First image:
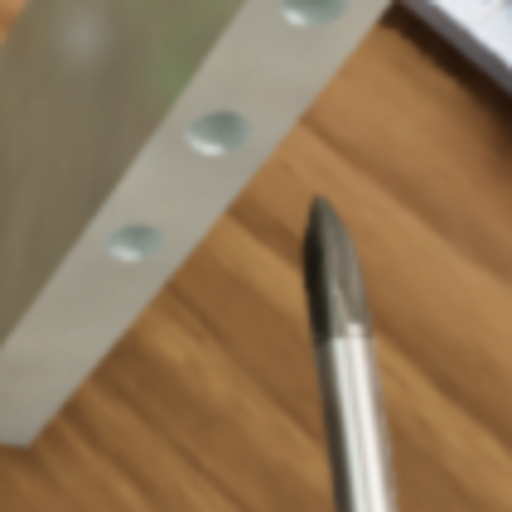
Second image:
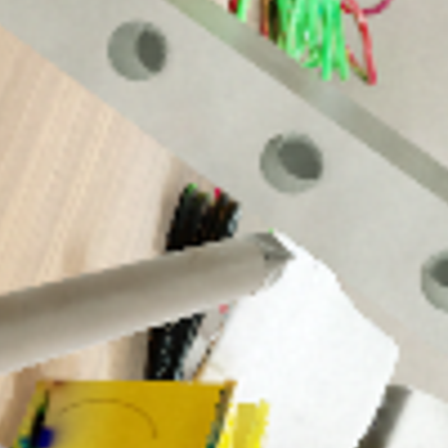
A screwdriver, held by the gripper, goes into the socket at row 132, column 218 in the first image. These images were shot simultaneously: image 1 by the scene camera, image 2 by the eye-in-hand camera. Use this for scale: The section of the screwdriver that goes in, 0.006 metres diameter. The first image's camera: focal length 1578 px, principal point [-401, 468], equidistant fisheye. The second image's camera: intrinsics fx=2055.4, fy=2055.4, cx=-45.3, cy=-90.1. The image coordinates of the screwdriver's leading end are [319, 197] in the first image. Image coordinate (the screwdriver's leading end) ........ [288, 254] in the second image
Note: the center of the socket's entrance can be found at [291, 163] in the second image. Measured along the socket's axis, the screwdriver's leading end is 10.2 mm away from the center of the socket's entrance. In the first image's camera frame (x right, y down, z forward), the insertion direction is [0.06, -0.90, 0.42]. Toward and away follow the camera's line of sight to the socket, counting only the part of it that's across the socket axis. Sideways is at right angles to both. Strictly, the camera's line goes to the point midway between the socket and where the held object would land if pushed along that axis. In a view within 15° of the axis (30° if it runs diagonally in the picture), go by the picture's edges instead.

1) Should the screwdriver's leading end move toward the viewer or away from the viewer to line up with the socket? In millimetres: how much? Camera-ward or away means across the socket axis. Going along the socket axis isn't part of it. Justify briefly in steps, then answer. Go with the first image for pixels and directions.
Leading end at [319, 197], socket at [218, 132]
Gap along the axis ≈ 10.2 mm
Pushed straight in, it lands at [301, 113]
Its miss has a component of 3.9 px toward the viewer
Scale that way ≈ 5.89 px/mm
Offset = 3.9 / 5.89 = 0.7 mm
So: 0.7 mm away

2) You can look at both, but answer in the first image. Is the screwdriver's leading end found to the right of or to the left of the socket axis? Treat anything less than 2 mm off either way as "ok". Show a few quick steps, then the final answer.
Leading end at [319, 197], socket at [218, 132]
Gap along the axis ≈ 10.2 mm
Pushed straight in, it lands at [301, 113]
Its miss has a component of 84.5 px to the right
Scale that way ≈ 9.64 px/mm
Offset = 84.5 / 9.64 = 8.8 mm
So: right

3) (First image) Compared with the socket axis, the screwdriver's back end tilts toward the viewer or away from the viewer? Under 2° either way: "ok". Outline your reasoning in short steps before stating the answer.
If it were straight, the screwdriver would be seen about 57° from end-on
It's seen about 70° from end-on
Its back end leans 70 - 57 = 13° away from the viewer, so its leading end points toward the viewer
So: away

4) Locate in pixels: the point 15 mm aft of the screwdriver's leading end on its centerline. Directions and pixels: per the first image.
[343, 345]

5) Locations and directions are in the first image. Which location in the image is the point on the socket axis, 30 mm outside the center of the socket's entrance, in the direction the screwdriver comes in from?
[261, 395]

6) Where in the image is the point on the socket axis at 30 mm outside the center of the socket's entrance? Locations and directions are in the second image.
[262, 186]

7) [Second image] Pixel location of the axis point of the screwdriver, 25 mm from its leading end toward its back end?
[202, 277]

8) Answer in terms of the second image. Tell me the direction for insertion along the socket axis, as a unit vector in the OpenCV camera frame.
[0.25, 0.04, 0.97]

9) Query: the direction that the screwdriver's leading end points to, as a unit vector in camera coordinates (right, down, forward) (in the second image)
[0.47, 0.06, 0.88]

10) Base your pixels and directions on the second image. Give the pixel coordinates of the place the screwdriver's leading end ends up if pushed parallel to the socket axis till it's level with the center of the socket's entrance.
[296, 243]
